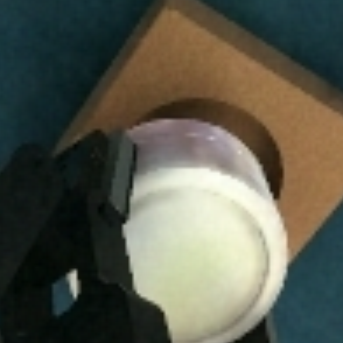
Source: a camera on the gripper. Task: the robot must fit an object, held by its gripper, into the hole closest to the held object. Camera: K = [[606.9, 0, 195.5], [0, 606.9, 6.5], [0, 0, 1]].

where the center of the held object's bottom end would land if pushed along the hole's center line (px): (174, 170)
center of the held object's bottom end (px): (173, 204)
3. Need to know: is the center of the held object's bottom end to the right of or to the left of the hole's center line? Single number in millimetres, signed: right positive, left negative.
-8
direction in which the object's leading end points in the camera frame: [-0.09, -0.23, 0.97]
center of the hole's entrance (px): (197, 177)
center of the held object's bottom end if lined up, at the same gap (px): (198, 212)
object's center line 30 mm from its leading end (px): (179, 265)
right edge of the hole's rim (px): (283, 175)
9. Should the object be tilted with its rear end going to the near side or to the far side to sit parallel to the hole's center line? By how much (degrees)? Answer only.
far side, 2 deg
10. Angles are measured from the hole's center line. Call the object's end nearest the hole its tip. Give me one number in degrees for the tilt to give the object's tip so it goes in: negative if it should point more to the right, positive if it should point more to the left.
-3°
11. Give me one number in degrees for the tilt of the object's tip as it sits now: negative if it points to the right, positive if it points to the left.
+3°
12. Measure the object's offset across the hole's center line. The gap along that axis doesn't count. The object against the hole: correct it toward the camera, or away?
away
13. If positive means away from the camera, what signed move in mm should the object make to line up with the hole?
+3 mm
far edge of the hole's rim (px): (198, 251)
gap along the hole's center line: 20 mm
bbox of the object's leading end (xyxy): [78, 117, 265, 285]
